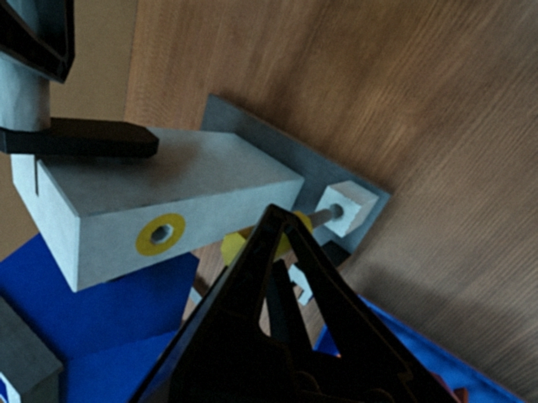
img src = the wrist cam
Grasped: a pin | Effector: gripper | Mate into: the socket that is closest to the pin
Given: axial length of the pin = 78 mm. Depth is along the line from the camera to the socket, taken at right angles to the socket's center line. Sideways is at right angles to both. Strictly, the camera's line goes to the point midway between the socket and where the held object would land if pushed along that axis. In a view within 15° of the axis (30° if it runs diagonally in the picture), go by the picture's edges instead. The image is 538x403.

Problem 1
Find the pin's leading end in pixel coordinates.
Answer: [329, 213]
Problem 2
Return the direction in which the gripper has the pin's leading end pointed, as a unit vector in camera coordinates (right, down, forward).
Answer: [0.61, -0.15, 0.78]
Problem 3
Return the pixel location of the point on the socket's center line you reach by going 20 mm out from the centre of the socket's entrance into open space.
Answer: [320, 218]
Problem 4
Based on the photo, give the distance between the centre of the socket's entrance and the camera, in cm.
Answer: 16.8 cm
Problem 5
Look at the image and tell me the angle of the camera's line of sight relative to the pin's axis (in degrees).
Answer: 27°
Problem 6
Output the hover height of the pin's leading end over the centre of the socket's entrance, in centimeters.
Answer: 1.11 cm
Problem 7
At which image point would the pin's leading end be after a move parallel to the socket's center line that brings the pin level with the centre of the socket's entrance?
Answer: [337, 210]
